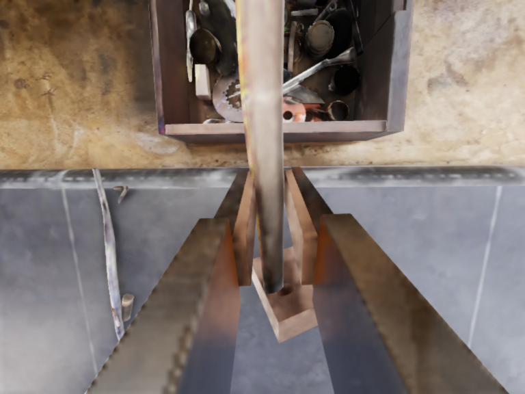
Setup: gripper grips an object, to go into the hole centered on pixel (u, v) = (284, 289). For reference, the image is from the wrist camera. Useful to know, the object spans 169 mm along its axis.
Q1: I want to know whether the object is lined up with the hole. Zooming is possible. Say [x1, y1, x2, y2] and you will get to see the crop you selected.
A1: [190, 180, 360, 350]
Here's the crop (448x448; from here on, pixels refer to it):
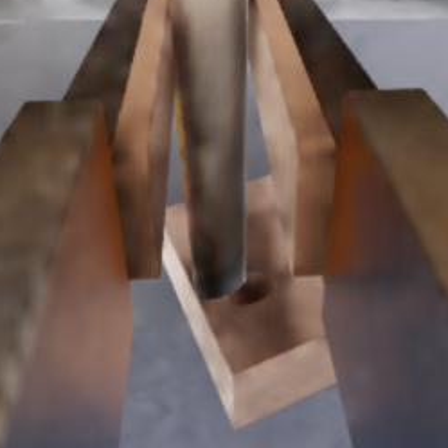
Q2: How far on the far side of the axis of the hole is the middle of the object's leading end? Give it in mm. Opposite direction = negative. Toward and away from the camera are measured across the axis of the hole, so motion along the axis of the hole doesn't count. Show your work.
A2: Leading end at (220, 290), hole at (249, 287)
Gap along the axis ≈ 18.8 mm
Pushed straight in, it lands at (222, 349)
Its miss has a component of 62.1 px closer to the camera
Scale that way ≈ 3.95 px/mm
Offset = 62.1 / 3.95 = 15.7 mm
Final answer: -15.7
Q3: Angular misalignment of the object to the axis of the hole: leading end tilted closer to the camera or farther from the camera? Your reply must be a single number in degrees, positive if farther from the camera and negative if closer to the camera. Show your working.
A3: If it were straight, the object would be seen about 39° from end-on
It's seen about 42° from end-on
Its tail end leans 42 - 39 = 3° farther from the camera, so its leading end points closer to the camera
Final answer: -3
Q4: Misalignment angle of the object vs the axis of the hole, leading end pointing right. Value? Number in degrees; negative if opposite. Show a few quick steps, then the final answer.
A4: Leading end at (220, 290)
50 mm back along its center line: (212, 66)
If it were straight, that would be at (211, 73)
The difference has a component of 1.3 px right
At about 6.17 px/mm, that's 1.3 / 6.17 = 0.2 mm
Its tail end leans asin(0.2 / 50) = 0° that way
Final answer: 0
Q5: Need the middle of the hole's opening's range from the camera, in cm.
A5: 14.0 cm
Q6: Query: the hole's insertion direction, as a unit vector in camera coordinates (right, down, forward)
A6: [0.05, 0.90, 0.43]
